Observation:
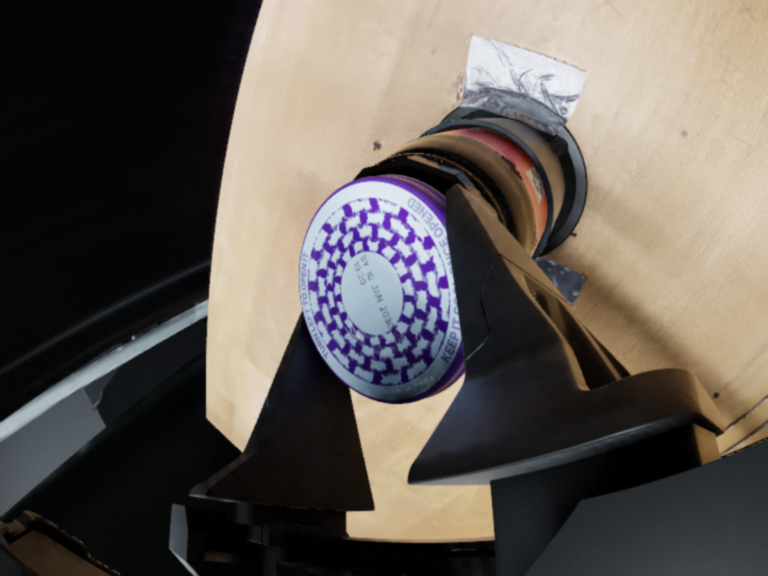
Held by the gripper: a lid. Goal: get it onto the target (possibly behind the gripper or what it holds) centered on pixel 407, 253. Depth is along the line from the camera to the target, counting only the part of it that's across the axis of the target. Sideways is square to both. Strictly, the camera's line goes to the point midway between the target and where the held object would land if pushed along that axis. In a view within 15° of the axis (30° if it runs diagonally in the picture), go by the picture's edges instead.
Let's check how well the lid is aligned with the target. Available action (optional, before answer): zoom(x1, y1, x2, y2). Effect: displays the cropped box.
zoom(170, 20, 630, 480)
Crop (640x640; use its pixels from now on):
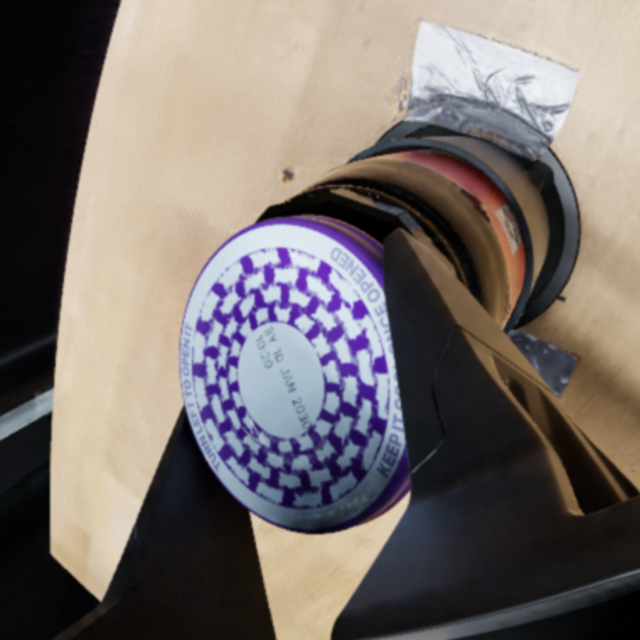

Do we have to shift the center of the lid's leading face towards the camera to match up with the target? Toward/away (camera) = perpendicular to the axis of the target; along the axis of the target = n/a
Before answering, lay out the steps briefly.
Leading end at x=299, y=376, target at x=330, y=324
Gap along the axis ≈ 14.5 mm
Pushed straight on, it lands at x=329, y=350
Its miss has a component of 16.9 px away from the camera
Scale that way ≈ 3.58 px/mm
Offset = 16.9 / 3.58 = 4.7 mm
=> yes

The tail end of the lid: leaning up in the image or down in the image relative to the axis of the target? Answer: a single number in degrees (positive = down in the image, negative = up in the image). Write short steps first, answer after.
Leading end at x=299, y=376
10 mm back along its center line: x=266, y=383
If it were straight, that would be at x=274, y=397
The difference has a component of 16.1 px up in the image
At about 5.05 px/mm, that's 16.1 / 5.05 = 3.2 mm
Its tail end leans asin(3.2 / 10) = 19° that way, so its leading end points down in the image
=> -19

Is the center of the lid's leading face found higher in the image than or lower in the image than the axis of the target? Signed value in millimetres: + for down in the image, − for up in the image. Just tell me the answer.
+4.5
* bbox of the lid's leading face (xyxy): [198, 216, 445, 528]
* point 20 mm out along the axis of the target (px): x=286, y=358
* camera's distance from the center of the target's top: 12.3 cm
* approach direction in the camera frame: [0.49, -0.41, 0.77]
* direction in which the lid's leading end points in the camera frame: [0.65, -0.13, 0.75]
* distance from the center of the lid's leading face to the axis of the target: 6.5 mm
